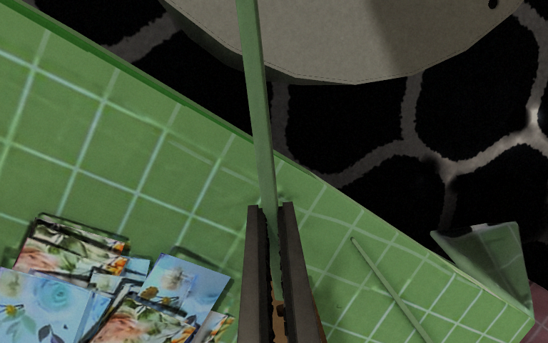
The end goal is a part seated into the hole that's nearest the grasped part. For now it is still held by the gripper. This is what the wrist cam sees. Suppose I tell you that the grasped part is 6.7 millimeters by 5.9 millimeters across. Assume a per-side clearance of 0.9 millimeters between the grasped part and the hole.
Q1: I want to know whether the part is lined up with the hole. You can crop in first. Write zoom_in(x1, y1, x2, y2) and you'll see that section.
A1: zoom_in(240, 243, 340, 343)
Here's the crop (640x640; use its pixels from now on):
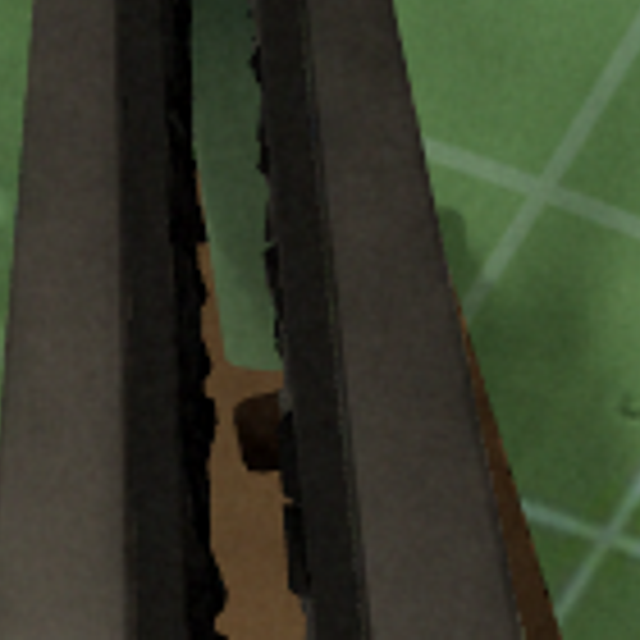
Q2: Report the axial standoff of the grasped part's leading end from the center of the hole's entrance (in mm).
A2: 31.2 mm
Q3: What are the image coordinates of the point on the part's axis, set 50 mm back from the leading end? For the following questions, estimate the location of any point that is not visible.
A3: x=229, y=50
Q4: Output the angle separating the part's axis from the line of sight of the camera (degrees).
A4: 22.9 degrees
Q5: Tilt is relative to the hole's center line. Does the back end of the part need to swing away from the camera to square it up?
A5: No
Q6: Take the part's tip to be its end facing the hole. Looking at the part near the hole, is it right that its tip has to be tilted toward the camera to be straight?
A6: No
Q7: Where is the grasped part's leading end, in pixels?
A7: x=263, y=341
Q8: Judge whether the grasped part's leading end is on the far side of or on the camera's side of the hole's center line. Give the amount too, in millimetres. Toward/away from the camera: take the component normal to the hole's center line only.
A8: Camera's side, 2.8 mm
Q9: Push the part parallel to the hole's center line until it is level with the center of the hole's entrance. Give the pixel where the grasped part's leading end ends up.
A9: x=273, y=458
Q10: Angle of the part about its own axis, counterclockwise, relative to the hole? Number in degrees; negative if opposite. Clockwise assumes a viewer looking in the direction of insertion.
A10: -20.4
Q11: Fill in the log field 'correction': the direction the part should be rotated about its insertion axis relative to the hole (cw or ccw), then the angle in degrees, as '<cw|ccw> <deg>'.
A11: ccw 20.4
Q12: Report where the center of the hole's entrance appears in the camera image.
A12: x=277, y=430
